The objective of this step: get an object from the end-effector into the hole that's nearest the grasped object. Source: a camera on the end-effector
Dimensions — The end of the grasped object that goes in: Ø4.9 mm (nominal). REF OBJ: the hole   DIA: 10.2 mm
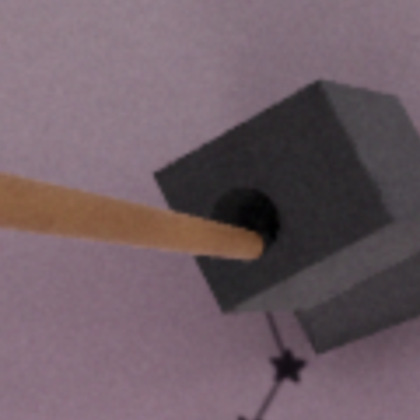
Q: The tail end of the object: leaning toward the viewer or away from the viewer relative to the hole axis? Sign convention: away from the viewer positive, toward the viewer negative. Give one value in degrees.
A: 1
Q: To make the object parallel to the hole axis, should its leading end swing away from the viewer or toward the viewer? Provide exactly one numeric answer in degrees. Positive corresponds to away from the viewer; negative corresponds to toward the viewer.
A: 1
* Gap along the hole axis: 13.0 mm
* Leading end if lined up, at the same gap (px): (214, 221)
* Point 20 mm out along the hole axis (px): (196, 220)
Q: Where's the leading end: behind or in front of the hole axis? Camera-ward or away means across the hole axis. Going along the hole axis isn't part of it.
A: In front
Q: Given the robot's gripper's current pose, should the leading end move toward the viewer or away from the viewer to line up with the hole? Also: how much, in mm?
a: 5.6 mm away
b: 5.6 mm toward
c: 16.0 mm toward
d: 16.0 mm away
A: a
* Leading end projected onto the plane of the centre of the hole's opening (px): (282, 246)
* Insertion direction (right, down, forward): [0.49, 0.15, 0.86]
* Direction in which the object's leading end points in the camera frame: [0.51, 0.20, 0.84]
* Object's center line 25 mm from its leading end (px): (185, 233)
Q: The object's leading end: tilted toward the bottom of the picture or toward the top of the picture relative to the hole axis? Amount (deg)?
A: 3 degrees down
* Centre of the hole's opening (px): (244, 222)
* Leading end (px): (252, 246)
